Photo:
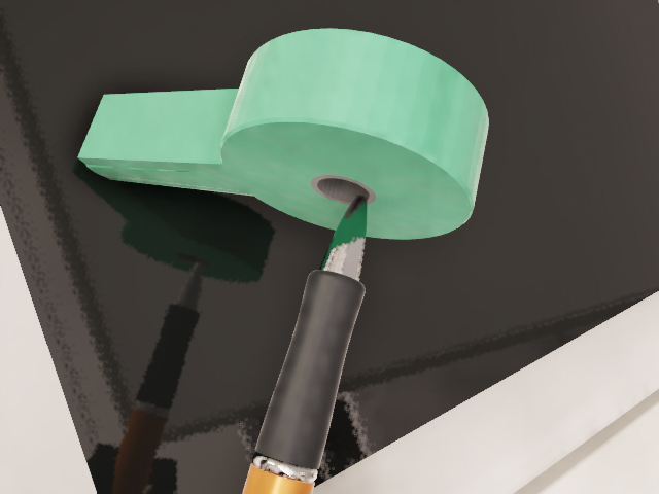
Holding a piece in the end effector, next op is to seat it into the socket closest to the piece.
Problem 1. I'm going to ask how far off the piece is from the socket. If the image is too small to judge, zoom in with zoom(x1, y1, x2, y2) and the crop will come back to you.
zoom(250, 170, 450, 370)
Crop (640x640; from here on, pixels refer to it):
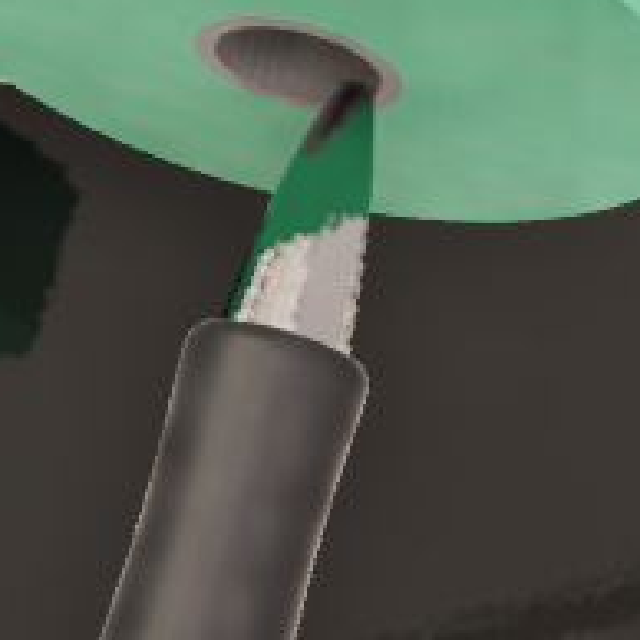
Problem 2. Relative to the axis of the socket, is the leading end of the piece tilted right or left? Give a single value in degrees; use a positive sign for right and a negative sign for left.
2
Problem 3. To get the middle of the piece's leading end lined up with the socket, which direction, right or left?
left
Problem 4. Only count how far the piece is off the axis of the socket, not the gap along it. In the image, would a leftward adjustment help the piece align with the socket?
Yes
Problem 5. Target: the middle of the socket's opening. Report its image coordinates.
[297, 66]
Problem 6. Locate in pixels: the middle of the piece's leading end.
[355, 88]
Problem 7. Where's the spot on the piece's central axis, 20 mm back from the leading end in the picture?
[272, 379]
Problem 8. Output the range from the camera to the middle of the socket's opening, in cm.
12.2 cm
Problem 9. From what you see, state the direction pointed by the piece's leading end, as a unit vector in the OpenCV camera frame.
[0.27, -0.93, 0.26]
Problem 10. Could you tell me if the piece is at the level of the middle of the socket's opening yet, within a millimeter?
yes
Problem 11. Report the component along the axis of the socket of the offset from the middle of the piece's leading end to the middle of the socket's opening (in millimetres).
0.3
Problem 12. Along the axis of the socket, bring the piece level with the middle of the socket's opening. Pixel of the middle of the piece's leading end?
[356, 83]
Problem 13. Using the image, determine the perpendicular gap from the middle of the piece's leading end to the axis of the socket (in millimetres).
4.0
